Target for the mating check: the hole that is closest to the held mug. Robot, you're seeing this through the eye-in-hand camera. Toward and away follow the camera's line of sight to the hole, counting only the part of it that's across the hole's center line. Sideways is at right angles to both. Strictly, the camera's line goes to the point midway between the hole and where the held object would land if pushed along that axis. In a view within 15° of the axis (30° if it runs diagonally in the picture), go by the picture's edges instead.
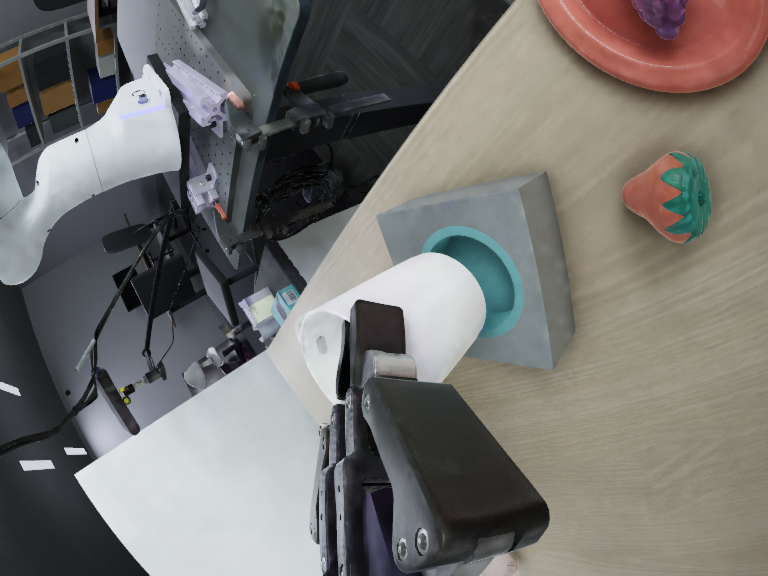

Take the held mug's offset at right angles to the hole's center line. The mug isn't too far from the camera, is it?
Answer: Yes, it is.

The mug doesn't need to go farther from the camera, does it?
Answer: No, it doesn't.

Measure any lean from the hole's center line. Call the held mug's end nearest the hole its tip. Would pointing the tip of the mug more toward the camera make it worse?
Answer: No

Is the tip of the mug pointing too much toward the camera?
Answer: No

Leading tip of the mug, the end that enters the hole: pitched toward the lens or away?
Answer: Away
